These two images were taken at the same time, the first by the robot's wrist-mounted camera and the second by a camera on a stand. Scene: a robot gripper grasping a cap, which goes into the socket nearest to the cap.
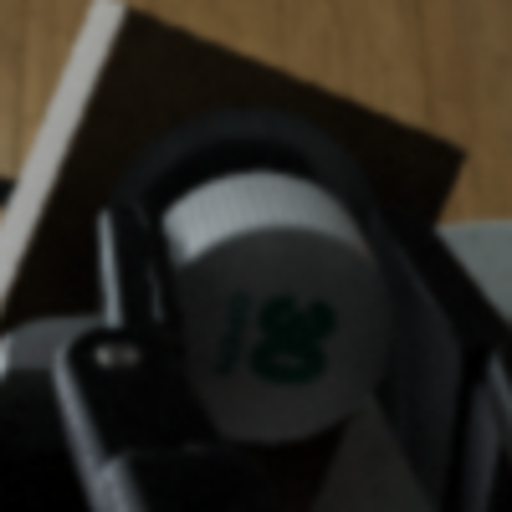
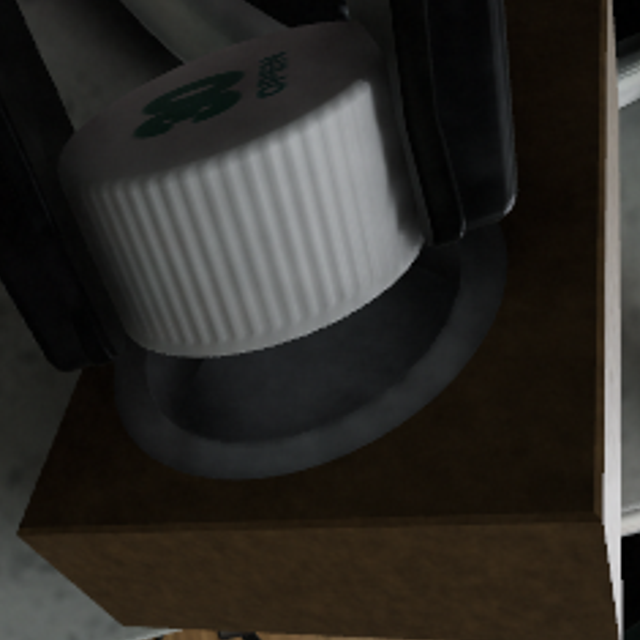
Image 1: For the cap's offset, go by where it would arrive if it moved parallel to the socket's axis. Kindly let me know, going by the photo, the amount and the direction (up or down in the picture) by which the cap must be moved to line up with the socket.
Up, 1.9 mm
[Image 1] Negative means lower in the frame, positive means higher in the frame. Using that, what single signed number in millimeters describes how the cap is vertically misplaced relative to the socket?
-1.9 mm
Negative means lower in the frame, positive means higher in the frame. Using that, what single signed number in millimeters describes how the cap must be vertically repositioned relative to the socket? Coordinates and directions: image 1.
+1.9 mm
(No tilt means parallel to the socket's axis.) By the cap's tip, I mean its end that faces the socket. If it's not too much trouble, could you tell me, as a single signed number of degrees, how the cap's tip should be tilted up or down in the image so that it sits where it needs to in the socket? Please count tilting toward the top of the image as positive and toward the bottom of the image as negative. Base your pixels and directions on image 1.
-10°
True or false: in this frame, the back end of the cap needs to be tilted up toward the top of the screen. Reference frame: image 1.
True
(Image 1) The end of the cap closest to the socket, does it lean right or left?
It leans right.
